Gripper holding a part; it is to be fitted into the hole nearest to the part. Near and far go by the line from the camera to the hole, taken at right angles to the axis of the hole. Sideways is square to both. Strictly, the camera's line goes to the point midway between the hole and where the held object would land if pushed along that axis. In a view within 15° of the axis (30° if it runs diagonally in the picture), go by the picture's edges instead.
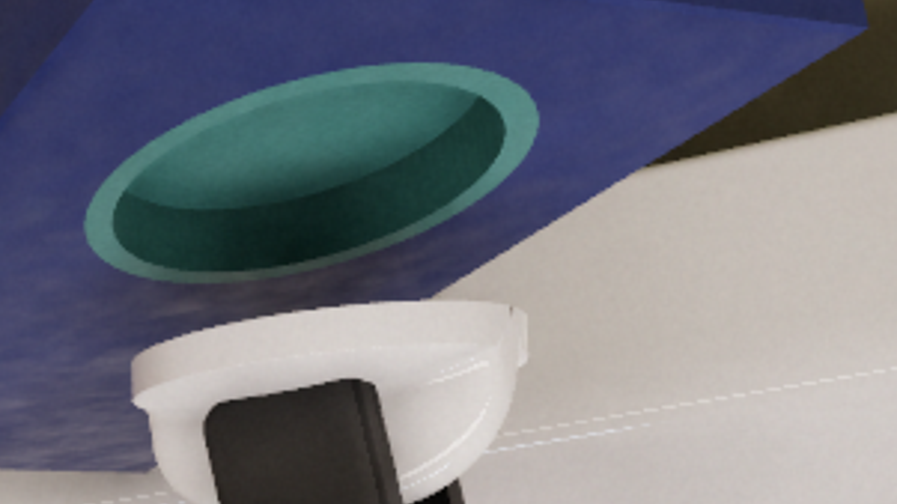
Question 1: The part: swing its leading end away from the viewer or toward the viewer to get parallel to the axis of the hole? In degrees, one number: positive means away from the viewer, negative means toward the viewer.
10
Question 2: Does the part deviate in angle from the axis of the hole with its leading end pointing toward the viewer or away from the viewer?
toward
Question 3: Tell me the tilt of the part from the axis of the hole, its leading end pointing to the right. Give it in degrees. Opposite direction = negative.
6
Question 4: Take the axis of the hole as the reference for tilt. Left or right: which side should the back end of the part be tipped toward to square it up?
Right
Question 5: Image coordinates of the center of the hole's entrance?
(300, 188)
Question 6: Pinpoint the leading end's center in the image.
(319, 345)
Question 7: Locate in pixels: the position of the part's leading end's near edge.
(310, 310)
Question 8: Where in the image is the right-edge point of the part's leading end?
(525, 319)
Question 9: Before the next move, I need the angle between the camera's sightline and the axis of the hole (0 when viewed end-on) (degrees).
65
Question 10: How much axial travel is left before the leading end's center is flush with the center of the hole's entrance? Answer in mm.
24 mm
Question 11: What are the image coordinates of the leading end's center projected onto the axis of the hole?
(323, 345)
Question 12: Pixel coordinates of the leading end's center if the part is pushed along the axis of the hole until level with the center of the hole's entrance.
(296, 187)
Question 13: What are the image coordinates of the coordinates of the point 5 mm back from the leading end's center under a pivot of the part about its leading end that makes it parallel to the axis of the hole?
(324, 379)
